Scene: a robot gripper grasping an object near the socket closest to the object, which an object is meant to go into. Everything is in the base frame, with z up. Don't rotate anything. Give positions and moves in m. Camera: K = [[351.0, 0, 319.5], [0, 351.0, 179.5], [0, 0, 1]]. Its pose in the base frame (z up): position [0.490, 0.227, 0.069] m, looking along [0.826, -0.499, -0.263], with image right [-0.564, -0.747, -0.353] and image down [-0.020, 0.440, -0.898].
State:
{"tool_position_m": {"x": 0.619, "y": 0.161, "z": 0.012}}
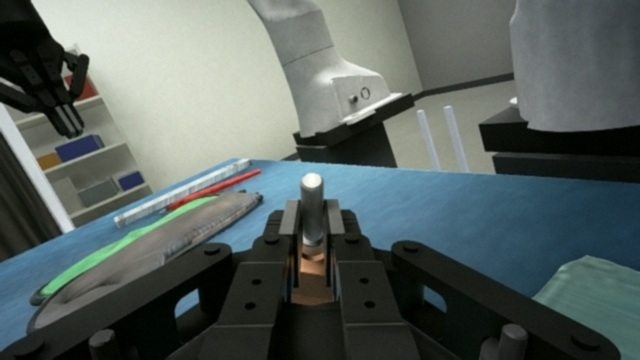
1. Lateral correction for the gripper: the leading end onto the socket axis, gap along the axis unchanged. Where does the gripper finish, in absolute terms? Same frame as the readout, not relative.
{"x": 0.620, "y": 0.160, "z": 0.013}
